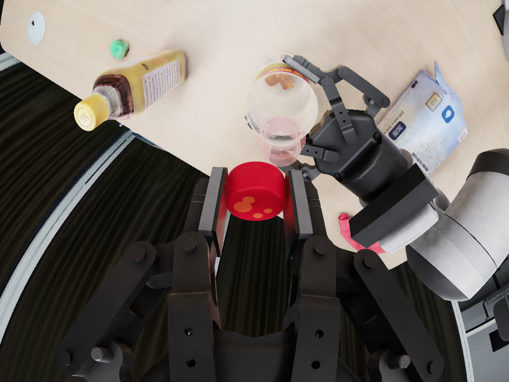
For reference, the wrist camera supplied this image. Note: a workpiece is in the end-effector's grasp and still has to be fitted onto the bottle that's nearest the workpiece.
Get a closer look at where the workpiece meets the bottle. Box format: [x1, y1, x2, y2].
[190, 100, 330, 240]
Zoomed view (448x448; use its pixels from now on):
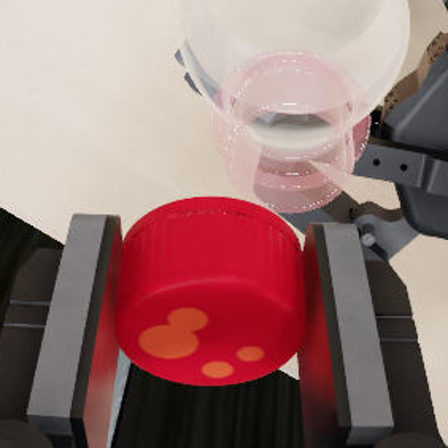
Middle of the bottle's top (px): (289, 161)
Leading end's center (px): (211, 259)
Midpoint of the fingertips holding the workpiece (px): (212, 290)
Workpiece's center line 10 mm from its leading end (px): (210, 309)
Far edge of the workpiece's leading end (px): (208, 313)
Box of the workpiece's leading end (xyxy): [119, 195, 302, 313]
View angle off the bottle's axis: 31°
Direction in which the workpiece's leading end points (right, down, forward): [0.01, -0.79, 0.62]
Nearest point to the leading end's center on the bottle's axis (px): (288, 251)
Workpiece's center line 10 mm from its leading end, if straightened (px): (205, 301)
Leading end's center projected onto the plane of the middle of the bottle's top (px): (223, 169)

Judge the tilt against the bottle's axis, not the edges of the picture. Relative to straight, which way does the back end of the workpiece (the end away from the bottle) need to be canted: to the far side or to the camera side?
Camera side

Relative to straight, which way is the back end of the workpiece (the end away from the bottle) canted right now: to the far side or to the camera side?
Far side

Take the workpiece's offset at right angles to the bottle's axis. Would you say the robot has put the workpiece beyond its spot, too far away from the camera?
Yes

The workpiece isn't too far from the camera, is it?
Yes, it is.
